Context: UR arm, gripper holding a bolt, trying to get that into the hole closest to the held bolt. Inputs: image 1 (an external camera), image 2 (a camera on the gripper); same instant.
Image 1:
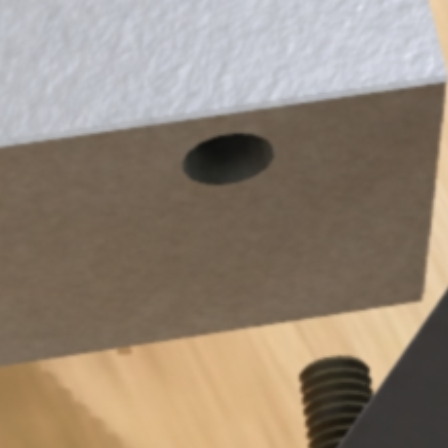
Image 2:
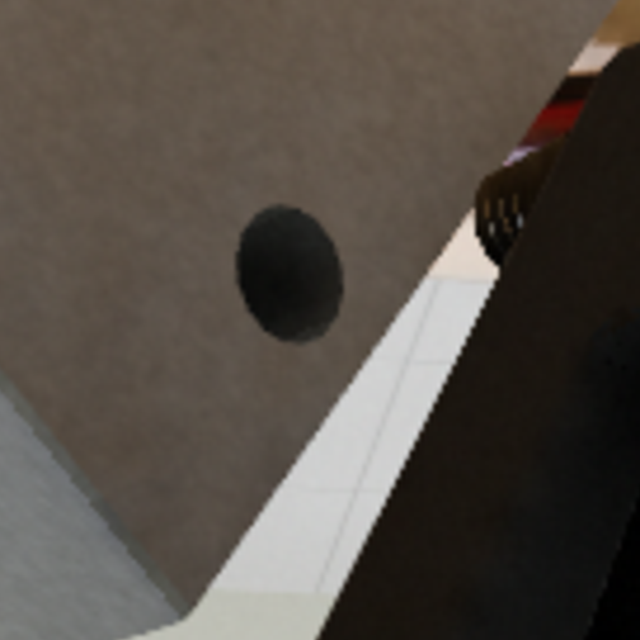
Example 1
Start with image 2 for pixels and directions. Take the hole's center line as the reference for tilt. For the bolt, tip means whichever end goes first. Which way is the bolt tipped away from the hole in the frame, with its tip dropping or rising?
dropping

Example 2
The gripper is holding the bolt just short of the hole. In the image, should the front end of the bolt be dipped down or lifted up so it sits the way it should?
up

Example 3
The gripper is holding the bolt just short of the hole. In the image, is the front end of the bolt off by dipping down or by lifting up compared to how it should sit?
down

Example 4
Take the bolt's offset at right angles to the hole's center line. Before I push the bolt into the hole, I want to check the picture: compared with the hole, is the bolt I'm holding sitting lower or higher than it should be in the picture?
lower

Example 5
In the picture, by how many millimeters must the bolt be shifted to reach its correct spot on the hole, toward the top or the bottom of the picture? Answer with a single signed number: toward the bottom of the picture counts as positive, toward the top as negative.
-2.3 mm

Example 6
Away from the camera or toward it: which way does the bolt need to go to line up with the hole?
away

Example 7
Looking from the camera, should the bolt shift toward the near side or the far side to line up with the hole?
Far side

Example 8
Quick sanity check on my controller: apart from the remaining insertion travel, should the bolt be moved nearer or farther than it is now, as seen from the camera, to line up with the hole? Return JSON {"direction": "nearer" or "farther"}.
{"direction": "farther"}
